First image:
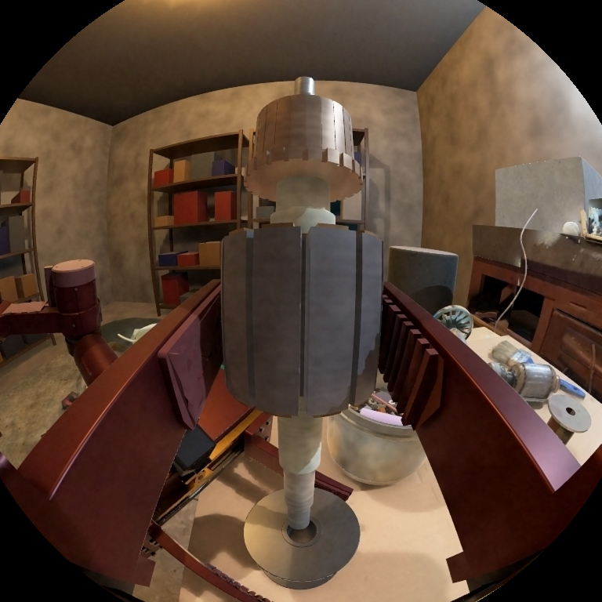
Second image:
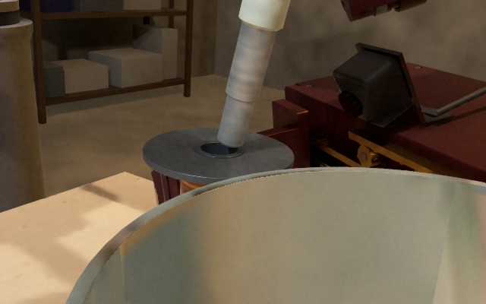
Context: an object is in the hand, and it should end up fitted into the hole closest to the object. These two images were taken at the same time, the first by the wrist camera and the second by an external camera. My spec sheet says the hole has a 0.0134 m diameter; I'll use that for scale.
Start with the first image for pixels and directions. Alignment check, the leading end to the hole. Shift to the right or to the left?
right

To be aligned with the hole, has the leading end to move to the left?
no

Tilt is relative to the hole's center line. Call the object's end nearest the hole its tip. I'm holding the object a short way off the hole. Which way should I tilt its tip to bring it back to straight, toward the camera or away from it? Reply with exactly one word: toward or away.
away

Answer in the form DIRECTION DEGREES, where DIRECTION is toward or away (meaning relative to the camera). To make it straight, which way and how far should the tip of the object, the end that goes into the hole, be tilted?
away 12

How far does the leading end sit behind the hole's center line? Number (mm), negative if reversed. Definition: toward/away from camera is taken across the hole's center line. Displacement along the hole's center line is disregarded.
3.5

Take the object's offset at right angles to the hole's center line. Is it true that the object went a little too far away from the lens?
Yes

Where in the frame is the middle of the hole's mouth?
[301, 530]

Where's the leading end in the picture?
[298, 522]

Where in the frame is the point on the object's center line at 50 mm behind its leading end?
[299, 450]

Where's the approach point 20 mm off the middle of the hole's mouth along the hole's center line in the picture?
[302, 517]

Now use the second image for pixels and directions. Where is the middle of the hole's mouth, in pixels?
[219, 148]

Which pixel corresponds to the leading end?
[229, 142]

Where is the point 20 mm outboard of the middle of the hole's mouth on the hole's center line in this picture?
[222, 95]

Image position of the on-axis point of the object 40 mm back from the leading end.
[257, 36]

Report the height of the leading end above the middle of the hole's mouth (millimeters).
2.9 mm

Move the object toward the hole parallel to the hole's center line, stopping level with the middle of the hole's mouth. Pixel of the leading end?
[229, 149]

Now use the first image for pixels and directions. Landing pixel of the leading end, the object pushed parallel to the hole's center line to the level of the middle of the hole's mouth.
[298, 524]
